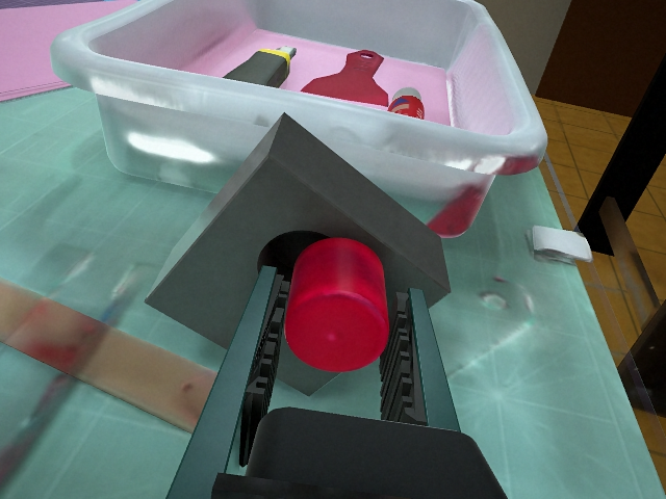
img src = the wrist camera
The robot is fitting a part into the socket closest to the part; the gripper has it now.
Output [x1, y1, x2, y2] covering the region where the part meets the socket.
[190, 120, 470, 400]
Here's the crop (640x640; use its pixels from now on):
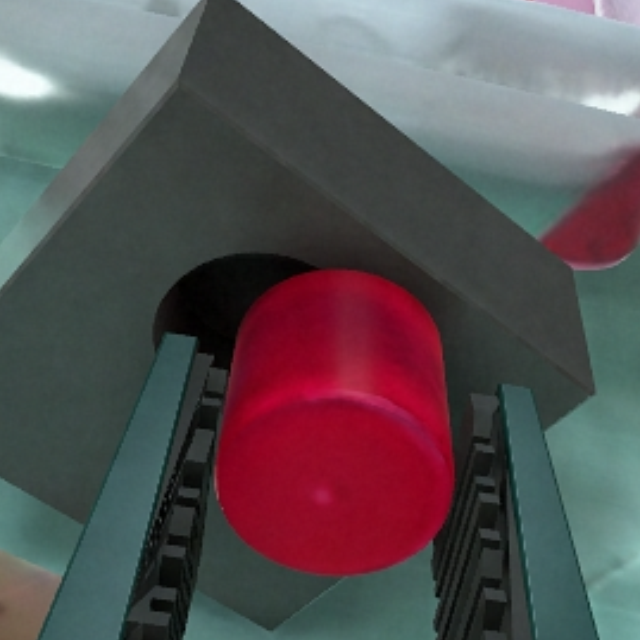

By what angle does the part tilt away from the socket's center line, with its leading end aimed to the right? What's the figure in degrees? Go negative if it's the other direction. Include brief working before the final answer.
Leading end at (338, 355)
20 mm back along its center line: (331, 448)
If it were straight, that would be at (329, 455)
The difference has a component of 0.7 px to the right
At about 8.02 px/mm, that's 0.7 / 8.02 = 0.1 mm
Its back end leans asin(0.1 / 20) = 0° that way
Final answer: 0

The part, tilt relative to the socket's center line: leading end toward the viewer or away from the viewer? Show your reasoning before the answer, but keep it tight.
Leading end at (338, 355)
20 mm back along its center line: (331, 448)
If it were straight, that would be at (329, 455)
The difference has a component of 7.3 px toward the viewer
At about 5.82 px/mm, that's 7.3 / 5.82 = 1.3 mm
Its back end leans asin(1.3 / 20) = 4° that way, so its leading end points away from the viewer
Final answer: Away
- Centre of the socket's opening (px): (260, 341)
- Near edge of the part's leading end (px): (351, 267)
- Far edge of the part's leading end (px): (325, 434)
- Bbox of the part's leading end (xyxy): [235, 269, 441, 433]
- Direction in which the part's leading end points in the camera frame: [0.05, -0.54, 0.84]
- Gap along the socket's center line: 1.8 mm
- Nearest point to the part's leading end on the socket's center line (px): (259, 350)
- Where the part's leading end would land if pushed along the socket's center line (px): (338, 347)
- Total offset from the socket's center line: 11.0 mm
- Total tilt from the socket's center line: 4°
